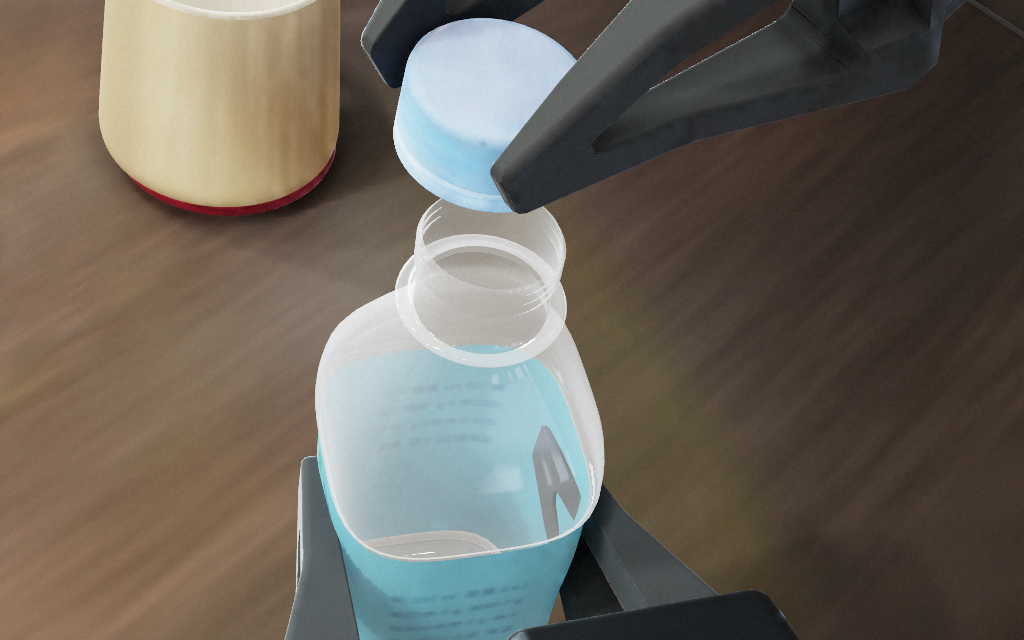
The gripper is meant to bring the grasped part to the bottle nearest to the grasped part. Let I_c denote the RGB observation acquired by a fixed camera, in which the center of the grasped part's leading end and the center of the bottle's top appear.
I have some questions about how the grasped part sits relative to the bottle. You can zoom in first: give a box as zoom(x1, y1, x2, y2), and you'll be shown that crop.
zoom(320, 10, 670, 360)
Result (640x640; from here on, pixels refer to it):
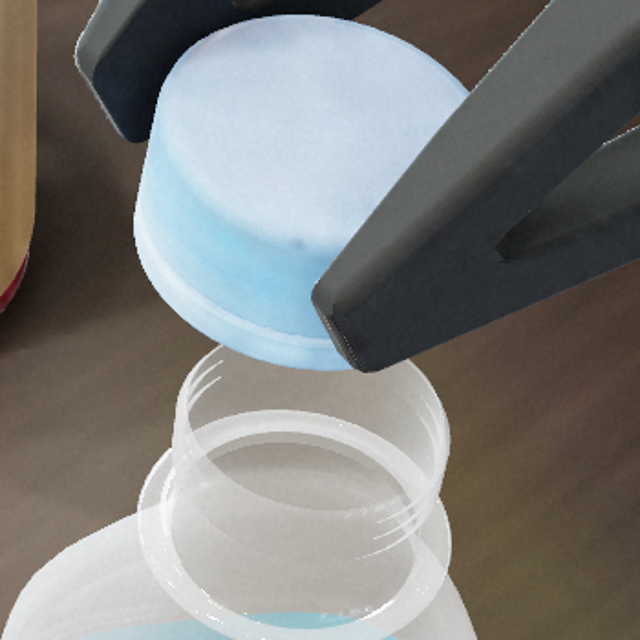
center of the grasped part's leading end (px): (298, 249)
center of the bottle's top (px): (316, 416)
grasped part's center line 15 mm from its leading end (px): (330, 128)
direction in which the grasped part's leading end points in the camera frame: [-0.20, 0.61, 0.77]
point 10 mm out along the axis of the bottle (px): (331, 343)
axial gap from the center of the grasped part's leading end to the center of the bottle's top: 20.2 mm
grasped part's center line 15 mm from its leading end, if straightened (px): (321, 122)
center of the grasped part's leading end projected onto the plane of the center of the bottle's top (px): (271, 402)
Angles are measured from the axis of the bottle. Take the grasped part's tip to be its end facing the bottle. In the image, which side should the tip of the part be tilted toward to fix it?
Right
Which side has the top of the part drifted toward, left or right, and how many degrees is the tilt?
Right, 3°
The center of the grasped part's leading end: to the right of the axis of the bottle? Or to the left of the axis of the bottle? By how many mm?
left, 4.6 mm
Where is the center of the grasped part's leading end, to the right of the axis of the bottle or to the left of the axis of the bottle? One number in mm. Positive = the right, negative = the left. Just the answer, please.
-4.6
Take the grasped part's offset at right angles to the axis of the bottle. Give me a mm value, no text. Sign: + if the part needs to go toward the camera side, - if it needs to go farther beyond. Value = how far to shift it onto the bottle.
0.8
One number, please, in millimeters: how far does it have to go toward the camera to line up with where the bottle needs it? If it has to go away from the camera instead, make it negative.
+0.8 mm
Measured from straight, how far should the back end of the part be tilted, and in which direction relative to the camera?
2°, away from the camera
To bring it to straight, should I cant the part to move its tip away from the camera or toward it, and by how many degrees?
Tip toward the camera, 2°
